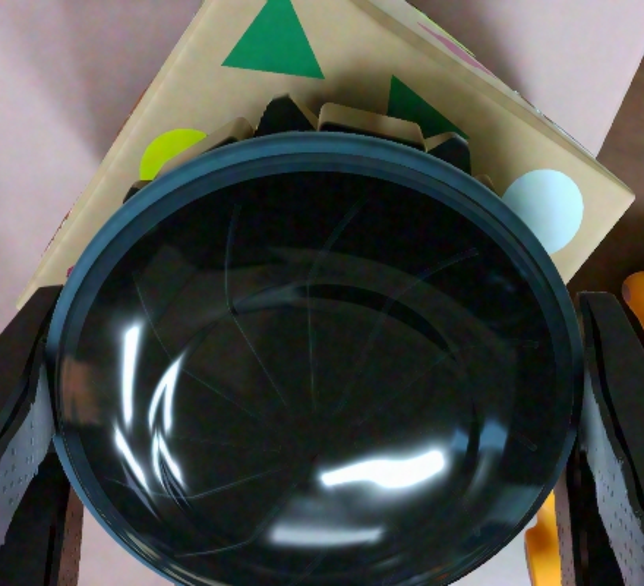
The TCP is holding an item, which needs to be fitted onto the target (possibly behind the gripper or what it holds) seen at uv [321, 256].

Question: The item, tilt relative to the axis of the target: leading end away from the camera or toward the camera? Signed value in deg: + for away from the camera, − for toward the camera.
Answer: 0
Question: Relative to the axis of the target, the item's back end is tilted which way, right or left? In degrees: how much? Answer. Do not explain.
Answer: 1 degree left
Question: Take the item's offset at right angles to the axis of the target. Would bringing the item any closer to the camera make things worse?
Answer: No
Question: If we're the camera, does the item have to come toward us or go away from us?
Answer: toward us
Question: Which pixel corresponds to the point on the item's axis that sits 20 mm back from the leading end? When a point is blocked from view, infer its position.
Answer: [317, 388]
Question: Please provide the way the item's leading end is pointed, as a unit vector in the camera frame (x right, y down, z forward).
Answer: [-0.01, -0.36, 0.93]
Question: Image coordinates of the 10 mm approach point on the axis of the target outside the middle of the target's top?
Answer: [321, 284]
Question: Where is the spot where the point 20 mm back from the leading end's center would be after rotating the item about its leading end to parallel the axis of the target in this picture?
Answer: [321, 387]
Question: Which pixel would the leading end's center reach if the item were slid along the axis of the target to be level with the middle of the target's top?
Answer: [322, 296]
